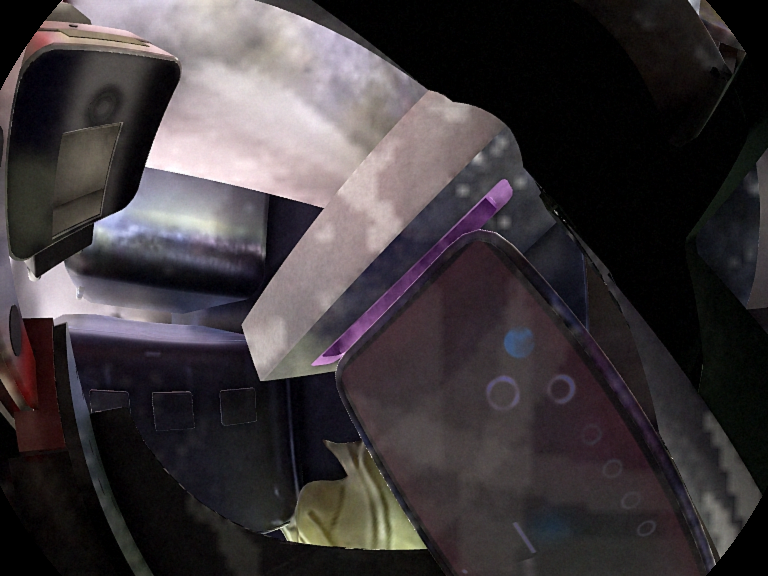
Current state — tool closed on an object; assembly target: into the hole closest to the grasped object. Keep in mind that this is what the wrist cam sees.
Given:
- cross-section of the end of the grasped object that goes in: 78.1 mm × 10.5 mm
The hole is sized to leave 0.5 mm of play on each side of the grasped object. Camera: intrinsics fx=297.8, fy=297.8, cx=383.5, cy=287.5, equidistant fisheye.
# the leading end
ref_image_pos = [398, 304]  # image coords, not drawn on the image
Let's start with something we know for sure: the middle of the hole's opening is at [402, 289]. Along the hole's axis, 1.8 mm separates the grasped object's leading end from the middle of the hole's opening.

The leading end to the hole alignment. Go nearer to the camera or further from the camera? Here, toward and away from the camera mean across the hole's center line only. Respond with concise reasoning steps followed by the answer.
Leading end at [398, 304], hole at [402, 289]
Gap along the axis ≈ 1.8 mm
Pushed straight in, it lands at [396, 300]
Its miss has a component of 5.1 px further from the camera
Scale that way ≈ 1.2 px/mm
Offset = 5.1 / 1.2 = 4.2 mm
Final answer: nearer
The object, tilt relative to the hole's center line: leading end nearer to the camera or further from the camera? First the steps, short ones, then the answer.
Leading end at [398, 304]
50 mm back along its center line: [485, 436]
If it were straight, that would be at [483, 436]
The difference has a component of 1.6 px nearer to the camera
At about 0.5 px/mm, that's 1.6 / 0.5 = 3.2 mm
Its rear end leans asin(3.2 / 50) = 4° that way, so its leading end points further from the camera
Final answer: further
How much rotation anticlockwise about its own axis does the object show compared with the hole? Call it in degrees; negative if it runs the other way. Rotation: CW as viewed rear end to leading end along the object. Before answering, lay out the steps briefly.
Across its leading end, its midline runs from [343, 359] to [468, 232]
Matched to the hole, that would run from [342, 359] to [469, 233]
So it's rolled about 1° anticlockwise
Final answer: +1
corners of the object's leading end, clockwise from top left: [462, 227], [474, 236], [352, 358], [334, 360]
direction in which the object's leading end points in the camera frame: [-0.47, -0.73, 0.49]
